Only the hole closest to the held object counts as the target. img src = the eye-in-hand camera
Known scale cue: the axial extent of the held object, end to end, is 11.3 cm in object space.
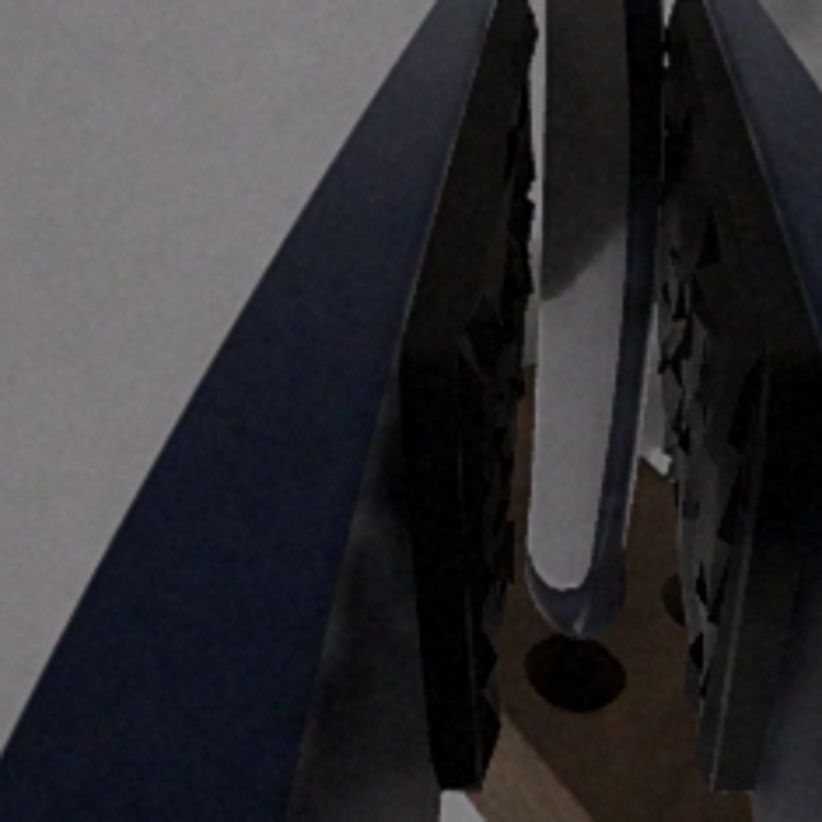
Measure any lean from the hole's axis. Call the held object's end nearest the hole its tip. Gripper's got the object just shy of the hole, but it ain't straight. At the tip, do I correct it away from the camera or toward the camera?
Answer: Toward
